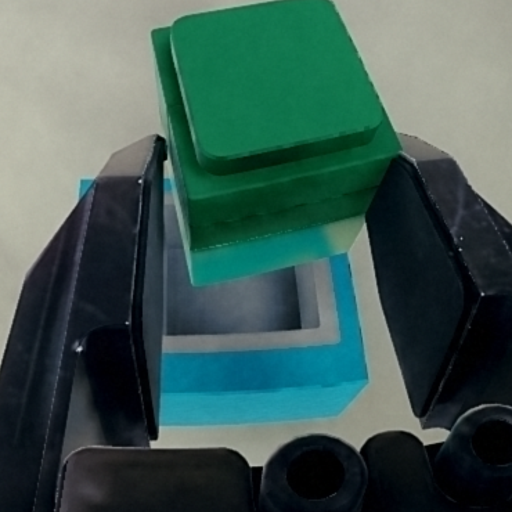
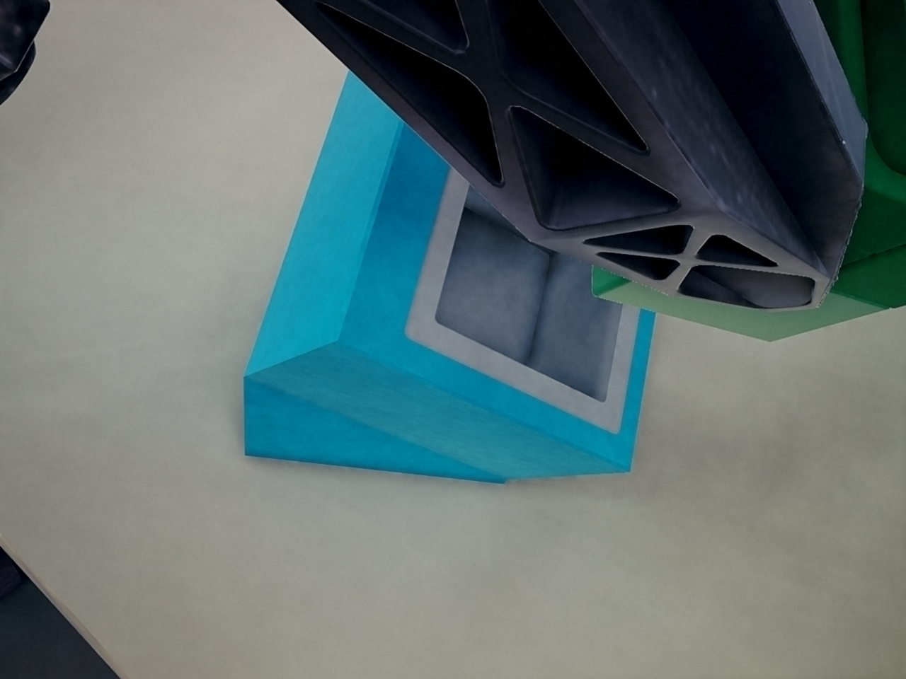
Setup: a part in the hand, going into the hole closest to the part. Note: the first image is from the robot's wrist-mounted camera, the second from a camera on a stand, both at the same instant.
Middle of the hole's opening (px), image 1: (237, 264)
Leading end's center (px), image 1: (254, 199)
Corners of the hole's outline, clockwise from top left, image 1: (162, 204), (302, 198), (321, 327), (160, 335)
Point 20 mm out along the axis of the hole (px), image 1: (241, 224)
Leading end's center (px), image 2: (686, 213)
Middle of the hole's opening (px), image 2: (546, 266)
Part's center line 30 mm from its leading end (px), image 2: (877, 117)
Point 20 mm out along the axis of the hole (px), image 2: (629, 234)
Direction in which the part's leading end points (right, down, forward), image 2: [-0.45, 0.22, 0.86]
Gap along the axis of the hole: 33.4 mm
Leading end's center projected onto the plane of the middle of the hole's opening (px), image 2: (535, 270)
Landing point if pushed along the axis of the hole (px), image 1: (245, 270)
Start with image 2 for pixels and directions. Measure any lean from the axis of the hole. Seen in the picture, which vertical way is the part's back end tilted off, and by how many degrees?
Up, 5°
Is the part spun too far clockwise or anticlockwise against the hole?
anticlockwise
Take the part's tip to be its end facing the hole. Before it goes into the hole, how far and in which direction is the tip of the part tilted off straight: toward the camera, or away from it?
5° away from the camera
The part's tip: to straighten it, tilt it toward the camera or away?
Toward, by 5°.
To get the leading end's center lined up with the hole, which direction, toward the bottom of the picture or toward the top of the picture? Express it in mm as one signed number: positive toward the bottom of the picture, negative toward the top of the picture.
-0.1
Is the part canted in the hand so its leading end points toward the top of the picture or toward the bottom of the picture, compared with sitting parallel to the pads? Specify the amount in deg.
Up, 1°
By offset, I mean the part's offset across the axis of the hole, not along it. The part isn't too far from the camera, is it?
No, it isn't.
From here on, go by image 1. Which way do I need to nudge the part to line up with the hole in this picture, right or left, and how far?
Left, 2.1 mm
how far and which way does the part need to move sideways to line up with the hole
2.1 mm left
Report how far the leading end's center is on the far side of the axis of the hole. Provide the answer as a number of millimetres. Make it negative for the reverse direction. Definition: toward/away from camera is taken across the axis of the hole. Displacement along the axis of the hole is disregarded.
-1.6
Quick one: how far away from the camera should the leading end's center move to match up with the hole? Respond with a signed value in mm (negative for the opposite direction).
1.6
